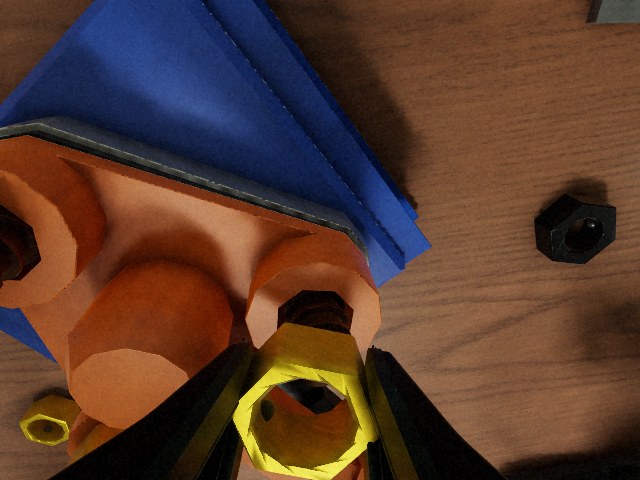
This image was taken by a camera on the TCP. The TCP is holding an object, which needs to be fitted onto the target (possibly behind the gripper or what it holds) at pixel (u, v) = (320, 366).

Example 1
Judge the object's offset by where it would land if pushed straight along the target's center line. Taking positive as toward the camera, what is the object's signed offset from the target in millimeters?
+1.5 mm
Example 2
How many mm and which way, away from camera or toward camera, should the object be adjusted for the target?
1.5 mm away from the camera.
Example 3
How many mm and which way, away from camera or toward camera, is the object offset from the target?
1.5 mm toward the camera.
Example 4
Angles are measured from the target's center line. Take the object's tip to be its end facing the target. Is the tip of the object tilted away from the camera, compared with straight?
Yes
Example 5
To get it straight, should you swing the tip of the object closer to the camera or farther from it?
closer
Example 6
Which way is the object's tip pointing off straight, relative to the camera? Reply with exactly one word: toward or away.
away
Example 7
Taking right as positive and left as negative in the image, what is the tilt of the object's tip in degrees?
5.3°
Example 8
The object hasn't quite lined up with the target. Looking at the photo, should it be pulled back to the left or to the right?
It should be pulled back to the right.
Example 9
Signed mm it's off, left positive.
3.6 mm
